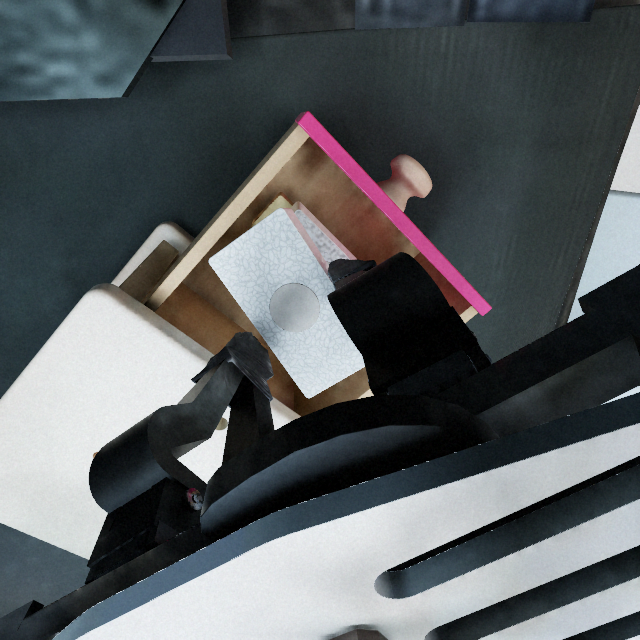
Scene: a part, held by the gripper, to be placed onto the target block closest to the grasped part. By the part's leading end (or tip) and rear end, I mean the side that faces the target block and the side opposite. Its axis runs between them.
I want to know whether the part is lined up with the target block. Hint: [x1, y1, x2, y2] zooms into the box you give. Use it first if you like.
[140, 160, 460, 480]
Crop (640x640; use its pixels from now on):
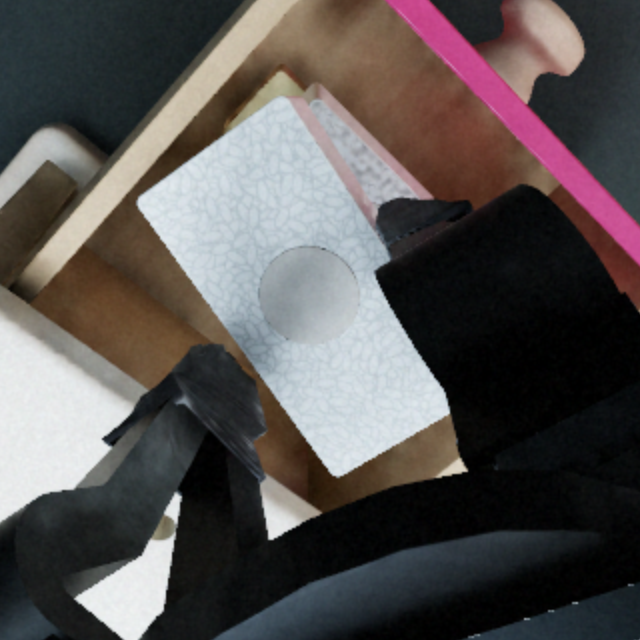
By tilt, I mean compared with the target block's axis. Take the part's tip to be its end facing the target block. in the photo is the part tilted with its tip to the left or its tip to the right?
right
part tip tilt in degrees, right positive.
6.8
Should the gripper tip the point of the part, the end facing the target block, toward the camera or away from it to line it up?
Toward the camera
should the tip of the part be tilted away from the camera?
no
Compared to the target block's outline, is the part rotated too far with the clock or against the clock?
with
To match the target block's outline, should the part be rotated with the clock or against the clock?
against
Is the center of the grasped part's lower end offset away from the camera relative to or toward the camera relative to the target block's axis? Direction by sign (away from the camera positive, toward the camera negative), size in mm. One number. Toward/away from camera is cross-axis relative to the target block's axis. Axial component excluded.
-6.5
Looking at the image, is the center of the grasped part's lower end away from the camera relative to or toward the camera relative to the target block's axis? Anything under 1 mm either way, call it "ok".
Toward
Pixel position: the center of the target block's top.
x=365, y=240
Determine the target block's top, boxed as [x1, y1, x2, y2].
[217, 94, 502, 362]
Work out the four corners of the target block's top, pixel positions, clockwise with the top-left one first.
x=317, y=94, x=502, y=279, x=405, y=362, x=217, y=198
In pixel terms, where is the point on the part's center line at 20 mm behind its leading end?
x=310, y=297
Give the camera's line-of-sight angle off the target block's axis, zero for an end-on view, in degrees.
22.1 degrees
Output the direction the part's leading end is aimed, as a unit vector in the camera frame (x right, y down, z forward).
[0.08, -0.26, 0.96]
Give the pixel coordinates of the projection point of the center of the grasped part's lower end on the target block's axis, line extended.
x=375, y=296
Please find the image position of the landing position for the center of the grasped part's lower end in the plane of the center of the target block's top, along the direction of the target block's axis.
x=320, y=222
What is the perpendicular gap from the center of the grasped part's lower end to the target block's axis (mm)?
12.9 mm
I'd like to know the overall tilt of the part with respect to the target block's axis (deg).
14.7 degrees
